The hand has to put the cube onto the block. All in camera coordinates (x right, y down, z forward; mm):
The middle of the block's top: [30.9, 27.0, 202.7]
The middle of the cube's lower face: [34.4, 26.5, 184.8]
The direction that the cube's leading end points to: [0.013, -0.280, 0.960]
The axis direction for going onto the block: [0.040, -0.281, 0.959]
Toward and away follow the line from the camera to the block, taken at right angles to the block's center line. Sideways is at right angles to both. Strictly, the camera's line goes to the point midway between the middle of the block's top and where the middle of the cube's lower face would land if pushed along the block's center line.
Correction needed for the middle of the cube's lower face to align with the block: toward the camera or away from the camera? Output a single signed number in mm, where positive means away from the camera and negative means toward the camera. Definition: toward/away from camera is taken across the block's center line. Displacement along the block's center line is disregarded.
+4

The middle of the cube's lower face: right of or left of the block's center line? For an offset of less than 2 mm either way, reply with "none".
right

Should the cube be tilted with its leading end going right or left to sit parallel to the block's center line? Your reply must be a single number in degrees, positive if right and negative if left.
+1
